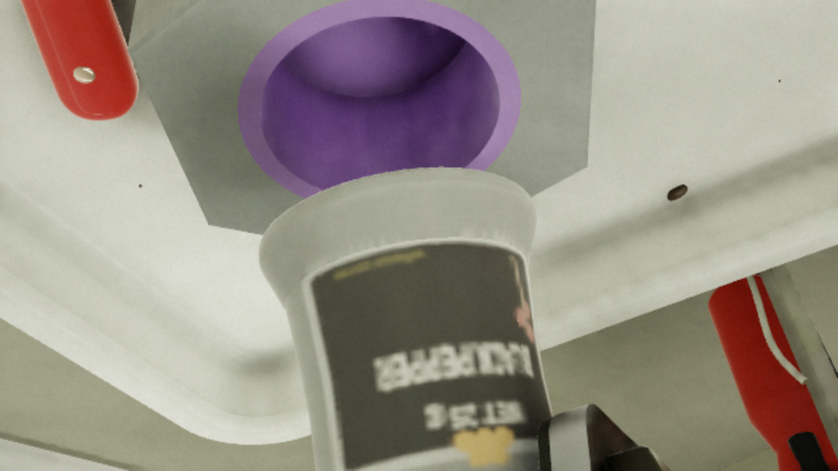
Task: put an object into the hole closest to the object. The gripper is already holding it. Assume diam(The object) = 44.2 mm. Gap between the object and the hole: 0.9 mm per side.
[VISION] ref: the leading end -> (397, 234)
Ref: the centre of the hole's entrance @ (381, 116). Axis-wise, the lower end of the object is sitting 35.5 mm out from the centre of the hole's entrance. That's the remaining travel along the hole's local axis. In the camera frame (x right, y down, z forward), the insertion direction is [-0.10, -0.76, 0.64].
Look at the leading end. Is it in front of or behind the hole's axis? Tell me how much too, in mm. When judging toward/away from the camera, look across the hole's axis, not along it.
in front, 7 mm
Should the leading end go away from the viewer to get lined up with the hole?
yes
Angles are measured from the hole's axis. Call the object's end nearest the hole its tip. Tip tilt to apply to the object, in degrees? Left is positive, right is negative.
-3°
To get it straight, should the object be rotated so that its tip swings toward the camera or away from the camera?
Away from the camera
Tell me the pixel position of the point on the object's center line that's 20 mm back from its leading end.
(419, 353)
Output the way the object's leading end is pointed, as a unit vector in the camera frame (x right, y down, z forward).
[-0.17, -0.90, 0.40]
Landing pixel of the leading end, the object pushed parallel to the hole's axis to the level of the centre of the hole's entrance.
(380, 89)
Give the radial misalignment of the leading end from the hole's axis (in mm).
7 mm
